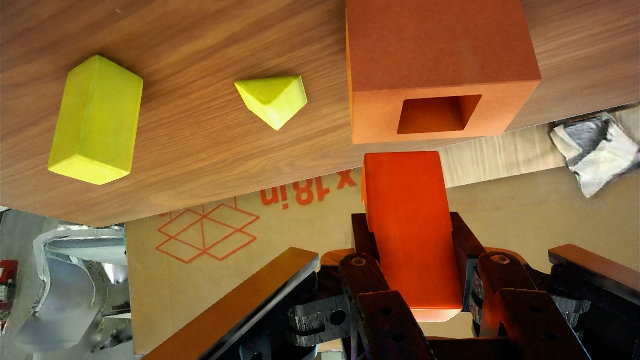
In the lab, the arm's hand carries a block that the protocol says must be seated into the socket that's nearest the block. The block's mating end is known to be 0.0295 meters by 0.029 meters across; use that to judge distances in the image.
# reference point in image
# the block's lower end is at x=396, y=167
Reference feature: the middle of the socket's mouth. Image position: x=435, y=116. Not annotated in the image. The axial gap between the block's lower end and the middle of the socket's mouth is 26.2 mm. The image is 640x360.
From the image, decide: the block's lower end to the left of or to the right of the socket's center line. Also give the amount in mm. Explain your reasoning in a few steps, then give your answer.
Leading end at x=396, y=167, socket at x=435, y=116
Gap along the axis ≈ 26.2 mm
Pushed straight in, it lands at x=390, y=113
Its miss has a component of 44.4 px to the left
Scale that way ≈ 2.3 px/mm
Offset = 44.4 / 2.3 = 19.3 mm
So: 19.3 mm left
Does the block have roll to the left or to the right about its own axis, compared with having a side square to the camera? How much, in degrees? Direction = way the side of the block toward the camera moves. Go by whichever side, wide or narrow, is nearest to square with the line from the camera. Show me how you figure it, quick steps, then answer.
Across its leading end, its midline runs from x=361, y=168 to x=431, y=166
Square to the camera, that would run from x=361, y=171 to x=432, y=163
So it's rolled about 10° to the right
So: 10° right
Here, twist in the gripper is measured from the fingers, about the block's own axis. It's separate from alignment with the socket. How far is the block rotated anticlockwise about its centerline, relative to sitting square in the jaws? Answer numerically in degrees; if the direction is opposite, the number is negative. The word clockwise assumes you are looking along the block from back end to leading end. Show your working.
Across its leading end, its midline runs from x=361, y=168 to x=431, y=166
Square in the fingers, that would run from x=361, y=168 to x=431, y=166
So it's rolled about 0°
So: 0
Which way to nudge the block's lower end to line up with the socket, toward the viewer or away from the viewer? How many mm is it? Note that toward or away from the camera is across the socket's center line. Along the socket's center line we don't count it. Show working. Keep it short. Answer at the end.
Leading end at x=396, y=167, socket at x=435, y=116
Gap along the axis ≈ 26.2 mm
Pushed straight in, it lands at x=390, y=113
Its miss has a component of 9.9 px toward the viewer
Scale that way ≈ 1.09 px/mm
Offset = 9.9 / 1.09 = 9.1 mm
So: 9.1 mm away
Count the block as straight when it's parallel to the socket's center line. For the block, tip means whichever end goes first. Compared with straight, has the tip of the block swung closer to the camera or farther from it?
farther
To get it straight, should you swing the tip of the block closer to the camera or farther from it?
closer
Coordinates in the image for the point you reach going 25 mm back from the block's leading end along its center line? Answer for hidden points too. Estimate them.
x=402, y=223
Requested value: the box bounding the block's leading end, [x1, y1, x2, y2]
[360, 148, 439, 184]
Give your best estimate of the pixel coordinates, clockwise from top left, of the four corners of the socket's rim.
x=403, y=99, x=482, y=94, x=463, y=130, x=396, y=134
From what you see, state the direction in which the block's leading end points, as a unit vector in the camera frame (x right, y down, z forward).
[-0.01, -0.89, 0.46]
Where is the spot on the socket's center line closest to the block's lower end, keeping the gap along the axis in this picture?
x=444, y=169
